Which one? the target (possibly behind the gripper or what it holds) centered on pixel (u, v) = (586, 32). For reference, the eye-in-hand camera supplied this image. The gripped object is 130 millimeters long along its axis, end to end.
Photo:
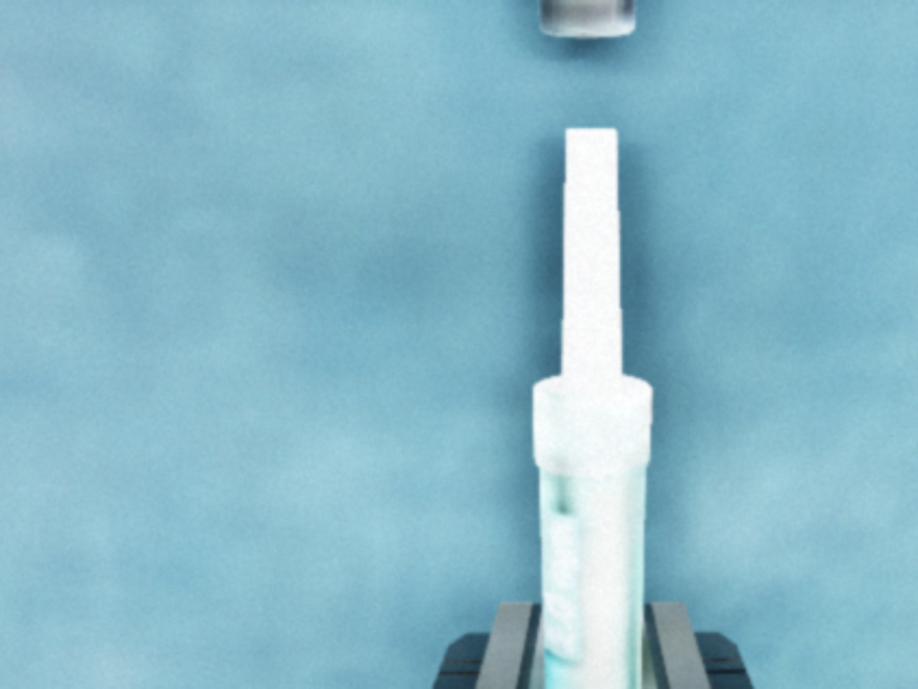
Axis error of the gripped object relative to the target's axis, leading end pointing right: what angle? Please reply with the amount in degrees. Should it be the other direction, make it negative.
-0.2
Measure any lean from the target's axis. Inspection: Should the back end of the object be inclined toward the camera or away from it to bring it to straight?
The back end should be inclined 8.8° away from the camera.
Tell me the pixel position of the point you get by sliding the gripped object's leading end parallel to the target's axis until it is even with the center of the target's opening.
(591, 34)
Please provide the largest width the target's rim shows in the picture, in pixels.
80 px
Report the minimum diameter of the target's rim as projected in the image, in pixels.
9 px
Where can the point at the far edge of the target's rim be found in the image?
(587, 28)
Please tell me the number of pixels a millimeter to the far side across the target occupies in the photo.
0.9
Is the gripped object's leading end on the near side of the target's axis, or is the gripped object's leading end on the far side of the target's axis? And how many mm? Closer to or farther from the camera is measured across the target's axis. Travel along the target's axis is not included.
Hard to tell from this view: probably between 7.0 mm to the near side and 4.0 mm to the far side. A closer look or another angle would help.
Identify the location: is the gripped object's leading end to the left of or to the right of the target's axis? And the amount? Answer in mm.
Right, 0.5 mm
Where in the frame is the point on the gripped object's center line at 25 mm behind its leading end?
(591, 341)
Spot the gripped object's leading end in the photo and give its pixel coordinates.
(591, 128)
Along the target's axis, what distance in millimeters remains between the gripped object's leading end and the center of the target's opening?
9.8 mm
